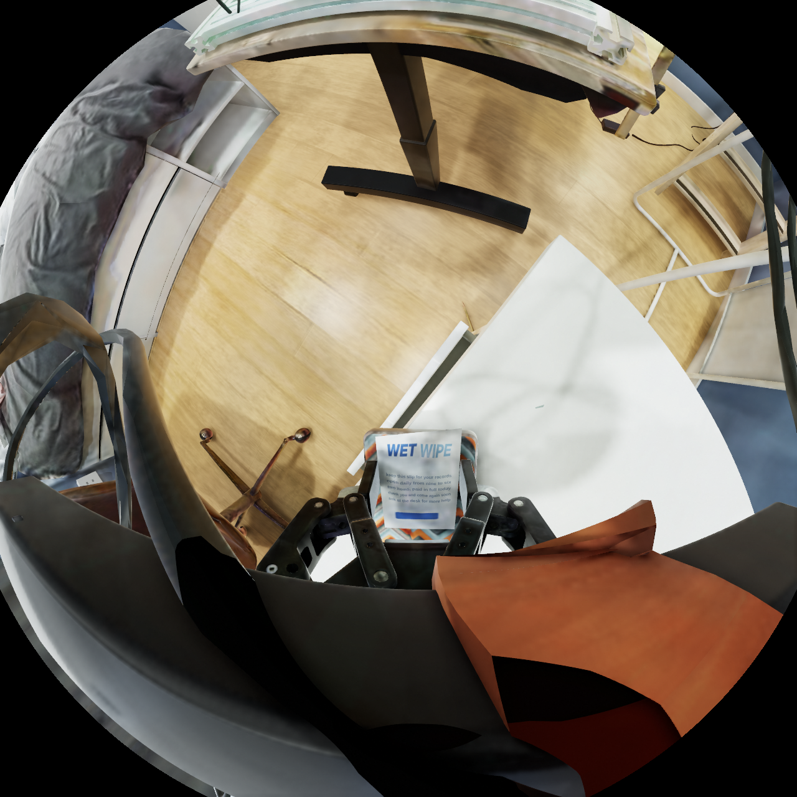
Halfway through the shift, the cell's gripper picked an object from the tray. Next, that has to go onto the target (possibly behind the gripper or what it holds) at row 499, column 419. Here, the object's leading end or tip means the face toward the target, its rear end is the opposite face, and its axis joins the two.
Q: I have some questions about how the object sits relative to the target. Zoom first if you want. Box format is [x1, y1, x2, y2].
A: [240, 350, 530, 640]
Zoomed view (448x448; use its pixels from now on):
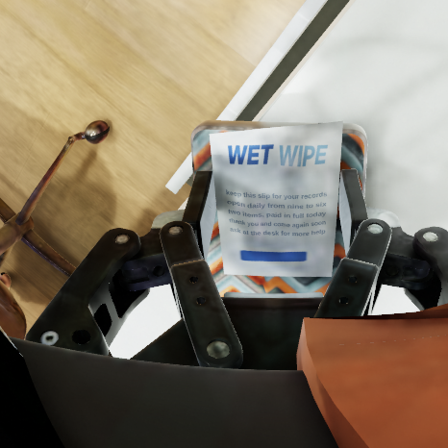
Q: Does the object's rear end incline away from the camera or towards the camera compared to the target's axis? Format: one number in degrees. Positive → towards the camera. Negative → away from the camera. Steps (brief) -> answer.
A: Leading end at (276, 209)
10 mm back along its center line: (275, 223)
If it were straight, that would be at (273, 220)
The difference has a component of 3.2 px away from the camera
At about 2.0 px/mm, that's 3.2 / 2.0 = 1.6 mm
Its rear end leans asin(1.6 / 10) = 9° that way, so its leading end points towards the camera
So: -9
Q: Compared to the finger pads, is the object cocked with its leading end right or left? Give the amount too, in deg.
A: Hard to tell from this view: probably between 5 degrees left and 31 degrees right. I'd look again from closer, or from another side.
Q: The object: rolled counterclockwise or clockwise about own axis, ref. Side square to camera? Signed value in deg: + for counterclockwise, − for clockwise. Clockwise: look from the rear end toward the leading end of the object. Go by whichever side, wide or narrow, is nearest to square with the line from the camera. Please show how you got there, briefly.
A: Across its leading end, its midline runs from (216, 207) to (337, 209)
Square to the camera, that would run from (216, 203) to (337, 213)
So it's rolled about 5° counterclockwise
So: 5
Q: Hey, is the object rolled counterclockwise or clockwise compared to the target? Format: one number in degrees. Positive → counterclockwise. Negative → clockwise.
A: 0
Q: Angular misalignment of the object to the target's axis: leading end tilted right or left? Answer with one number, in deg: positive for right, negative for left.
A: -6
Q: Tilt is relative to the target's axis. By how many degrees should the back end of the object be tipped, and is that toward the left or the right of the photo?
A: 6°, toward the left.
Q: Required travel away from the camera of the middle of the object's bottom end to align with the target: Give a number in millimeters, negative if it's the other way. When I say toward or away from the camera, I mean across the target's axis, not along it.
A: 16.7
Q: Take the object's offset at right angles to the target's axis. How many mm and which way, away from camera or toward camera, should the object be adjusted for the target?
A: 16.7 mm away from the camera.
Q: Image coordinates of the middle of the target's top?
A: (277, 230)
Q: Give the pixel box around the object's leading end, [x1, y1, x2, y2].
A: [208, 125, 342, 275]
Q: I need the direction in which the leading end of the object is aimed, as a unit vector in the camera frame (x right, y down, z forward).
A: [0.11, -0.37, 0.92]
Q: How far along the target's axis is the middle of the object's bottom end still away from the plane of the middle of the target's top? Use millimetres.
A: 10.1 mm
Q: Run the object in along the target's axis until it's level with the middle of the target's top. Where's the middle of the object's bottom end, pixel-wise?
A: (279, 199)
